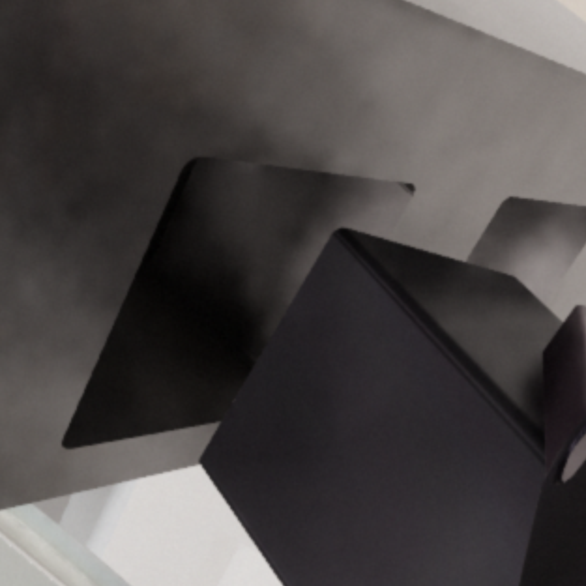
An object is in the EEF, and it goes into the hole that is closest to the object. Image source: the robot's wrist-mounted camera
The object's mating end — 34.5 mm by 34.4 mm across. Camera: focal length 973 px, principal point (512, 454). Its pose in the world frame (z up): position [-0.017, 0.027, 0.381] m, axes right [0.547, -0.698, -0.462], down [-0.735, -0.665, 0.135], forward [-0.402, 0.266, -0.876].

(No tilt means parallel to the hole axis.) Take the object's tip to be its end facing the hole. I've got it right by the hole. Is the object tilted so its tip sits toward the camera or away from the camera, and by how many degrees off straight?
Tip away from the camera, 10°

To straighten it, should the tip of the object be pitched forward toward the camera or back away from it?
The tip should be pitched forward toward the camera.

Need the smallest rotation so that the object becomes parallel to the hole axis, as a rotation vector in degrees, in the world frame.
[11, 0, -1]

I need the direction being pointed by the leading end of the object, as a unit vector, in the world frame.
[-0.01, 0.98, -0.19]

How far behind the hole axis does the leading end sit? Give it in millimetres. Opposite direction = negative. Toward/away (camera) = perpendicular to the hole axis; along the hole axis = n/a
10.5

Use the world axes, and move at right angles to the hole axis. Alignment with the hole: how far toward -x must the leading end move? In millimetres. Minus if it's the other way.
-0.5

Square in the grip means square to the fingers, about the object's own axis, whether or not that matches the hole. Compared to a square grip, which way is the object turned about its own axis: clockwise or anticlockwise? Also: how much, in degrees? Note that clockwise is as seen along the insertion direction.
Anticlockwise, 1 degree

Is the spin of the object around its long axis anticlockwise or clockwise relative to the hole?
Clockwise

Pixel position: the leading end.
(364, 361)

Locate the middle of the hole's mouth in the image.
(250, 308)

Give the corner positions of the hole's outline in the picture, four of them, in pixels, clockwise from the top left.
(188, 154), (419, 184), (291, 408), (57, 451)

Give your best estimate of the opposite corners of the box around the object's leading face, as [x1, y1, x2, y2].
[191, 220, 515, 462]

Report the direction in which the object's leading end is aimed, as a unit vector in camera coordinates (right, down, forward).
[-0.61, -0.67, 0.43]

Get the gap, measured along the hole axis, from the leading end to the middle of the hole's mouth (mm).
9.9 mm

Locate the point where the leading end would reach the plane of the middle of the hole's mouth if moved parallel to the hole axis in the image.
(312, 311)

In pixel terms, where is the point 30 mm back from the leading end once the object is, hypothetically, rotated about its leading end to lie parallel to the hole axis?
(533, 526)
